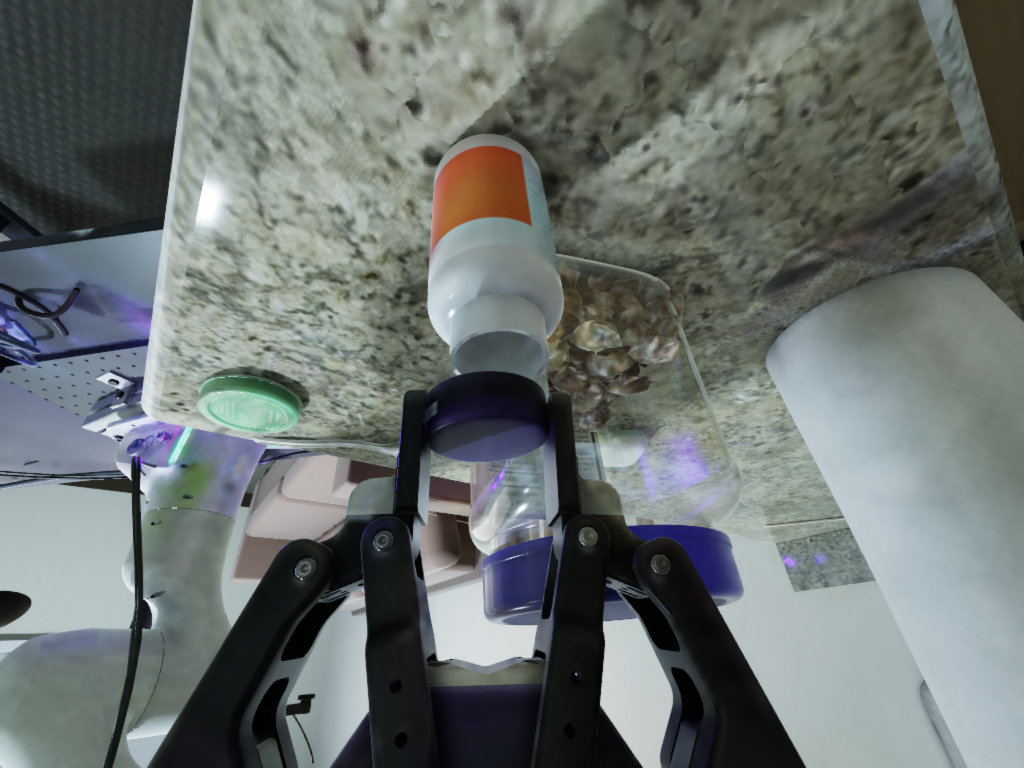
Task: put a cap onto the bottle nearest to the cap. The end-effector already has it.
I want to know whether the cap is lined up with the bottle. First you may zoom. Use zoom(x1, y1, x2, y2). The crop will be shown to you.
zoom(350, 290, 580, 520)
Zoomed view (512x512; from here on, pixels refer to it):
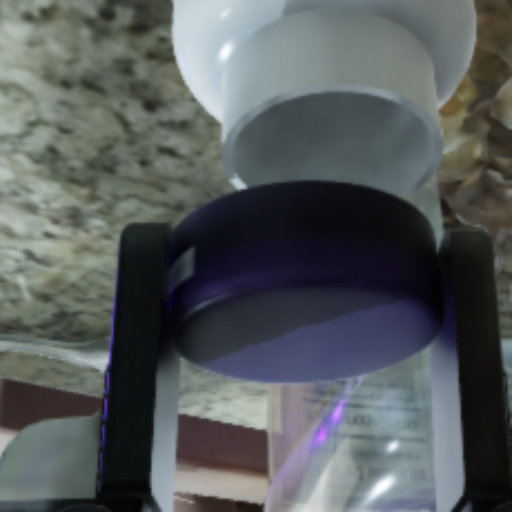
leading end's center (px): (302, 247)
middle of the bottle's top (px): (333, 157)
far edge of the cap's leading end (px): (307, 302)
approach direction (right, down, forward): [-0.06, -0.83, 0.55]
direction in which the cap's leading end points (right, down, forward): [-0.07, -0.87, 0.50]
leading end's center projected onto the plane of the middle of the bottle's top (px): (300, 178)
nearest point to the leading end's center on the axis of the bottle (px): (337, 227)

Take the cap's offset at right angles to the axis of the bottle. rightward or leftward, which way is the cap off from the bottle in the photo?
leftward

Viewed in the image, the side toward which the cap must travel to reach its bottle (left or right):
Right

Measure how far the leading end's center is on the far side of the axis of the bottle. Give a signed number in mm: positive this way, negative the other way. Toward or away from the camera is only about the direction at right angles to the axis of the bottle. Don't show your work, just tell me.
5.2

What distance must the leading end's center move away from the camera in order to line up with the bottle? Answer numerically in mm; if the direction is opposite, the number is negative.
-5.2

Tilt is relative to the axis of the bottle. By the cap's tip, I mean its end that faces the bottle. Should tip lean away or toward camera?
away

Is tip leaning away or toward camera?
toward
